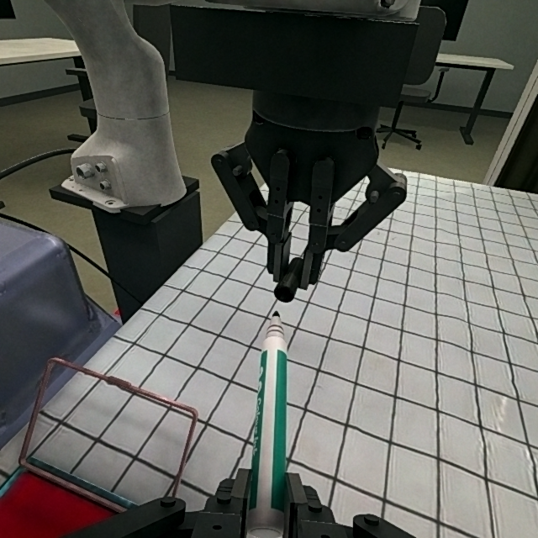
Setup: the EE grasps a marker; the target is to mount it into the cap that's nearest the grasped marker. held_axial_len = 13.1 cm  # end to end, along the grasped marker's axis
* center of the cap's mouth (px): [283, 294]
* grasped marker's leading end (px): [276, 311]
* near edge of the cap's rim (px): [286, 288]
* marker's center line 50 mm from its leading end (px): [273, 369]
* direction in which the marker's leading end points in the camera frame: [0.05, -0.61, 0.79]
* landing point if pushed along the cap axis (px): [283, 296]
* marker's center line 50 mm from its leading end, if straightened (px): [251, 364]

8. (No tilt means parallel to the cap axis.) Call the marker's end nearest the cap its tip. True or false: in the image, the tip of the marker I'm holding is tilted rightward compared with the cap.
False

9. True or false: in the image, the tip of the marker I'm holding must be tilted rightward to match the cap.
True
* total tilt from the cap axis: 16°
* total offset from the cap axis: 2.1 mm
